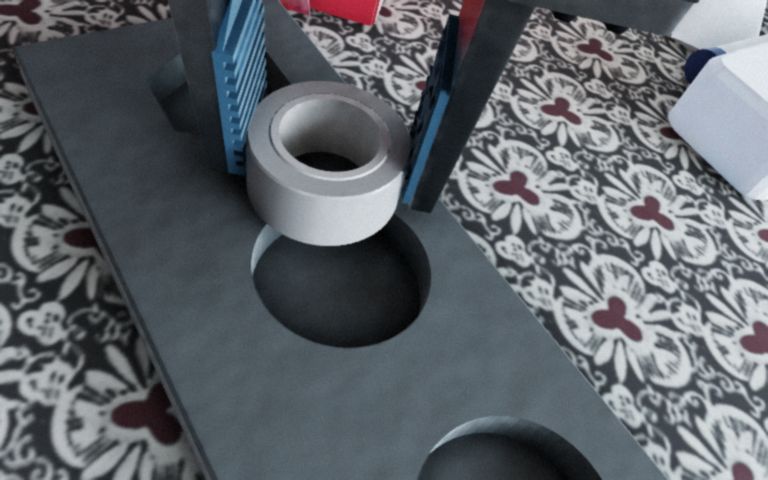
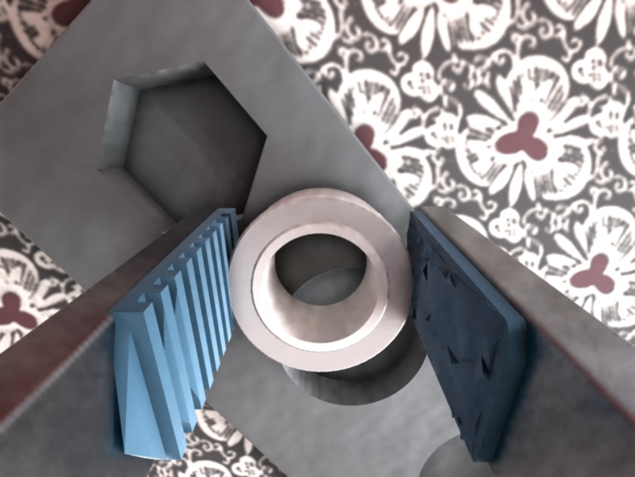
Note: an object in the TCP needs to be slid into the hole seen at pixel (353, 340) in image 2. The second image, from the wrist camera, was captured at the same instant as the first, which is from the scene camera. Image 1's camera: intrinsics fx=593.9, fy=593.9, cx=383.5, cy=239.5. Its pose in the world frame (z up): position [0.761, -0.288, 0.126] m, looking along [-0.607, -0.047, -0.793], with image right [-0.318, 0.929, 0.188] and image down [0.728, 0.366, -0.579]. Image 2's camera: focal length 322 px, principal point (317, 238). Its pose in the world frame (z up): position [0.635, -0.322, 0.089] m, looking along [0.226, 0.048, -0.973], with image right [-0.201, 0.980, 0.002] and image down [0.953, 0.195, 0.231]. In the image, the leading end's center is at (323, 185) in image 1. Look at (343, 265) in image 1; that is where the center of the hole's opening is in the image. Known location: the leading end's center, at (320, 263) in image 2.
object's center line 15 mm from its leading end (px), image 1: (329, 144)
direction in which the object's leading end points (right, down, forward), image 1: [-0.17, 0.58, 0.79]
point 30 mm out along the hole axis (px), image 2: (370, 423)
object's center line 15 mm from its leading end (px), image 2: (320, 283)
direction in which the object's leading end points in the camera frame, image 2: [0.02, -0.23, 0.97]
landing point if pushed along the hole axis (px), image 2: (320, 262)
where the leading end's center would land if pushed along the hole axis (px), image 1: (323, 186)
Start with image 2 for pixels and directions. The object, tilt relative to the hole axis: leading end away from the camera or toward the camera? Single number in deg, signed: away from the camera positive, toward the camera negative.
0
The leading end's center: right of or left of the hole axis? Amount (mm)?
left, 6 mm
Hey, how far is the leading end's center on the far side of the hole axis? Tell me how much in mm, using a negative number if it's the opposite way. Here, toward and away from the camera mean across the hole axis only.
-24
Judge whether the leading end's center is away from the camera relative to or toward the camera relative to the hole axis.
toward
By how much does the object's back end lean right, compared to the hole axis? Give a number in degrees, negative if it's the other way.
-1
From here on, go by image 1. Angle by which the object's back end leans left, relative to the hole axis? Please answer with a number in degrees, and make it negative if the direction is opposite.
1
